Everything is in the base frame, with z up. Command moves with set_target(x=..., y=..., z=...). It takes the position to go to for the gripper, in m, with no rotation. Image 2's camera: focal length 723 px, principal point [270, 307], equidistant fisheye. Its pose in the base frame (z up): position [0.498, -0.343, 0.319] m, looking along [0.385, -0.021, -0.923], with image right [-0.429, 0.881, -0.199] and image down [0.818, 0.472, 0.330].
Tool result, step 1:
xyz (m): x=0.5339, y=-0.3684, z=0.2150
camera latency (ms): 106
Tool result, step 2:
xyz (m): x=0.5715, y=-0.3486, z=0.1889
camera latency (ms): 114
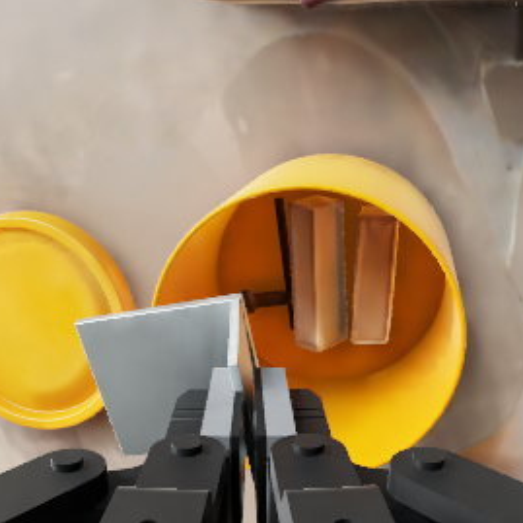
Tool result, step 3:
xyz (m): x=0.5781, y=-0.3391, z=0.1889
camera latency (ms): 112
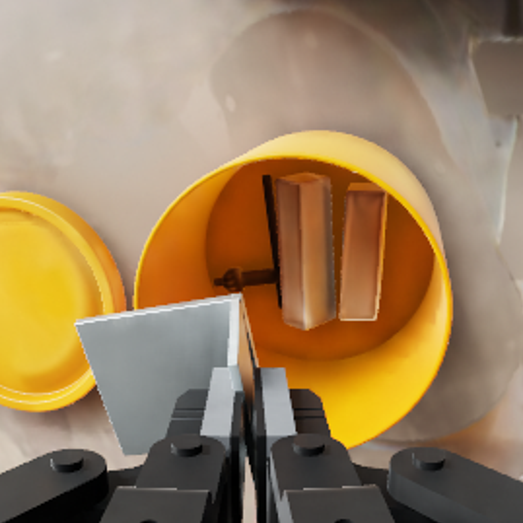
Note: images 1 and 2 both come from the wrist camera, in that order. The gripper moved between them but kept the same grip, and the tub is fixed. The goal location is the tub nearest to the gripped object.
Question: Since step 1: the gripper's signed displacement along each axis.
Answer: x=0.0442, y=0.0293, z=-0.0261
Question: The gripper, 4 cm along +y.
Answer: set_target(x=0.5781, y=-0.2991, z=0.1889)
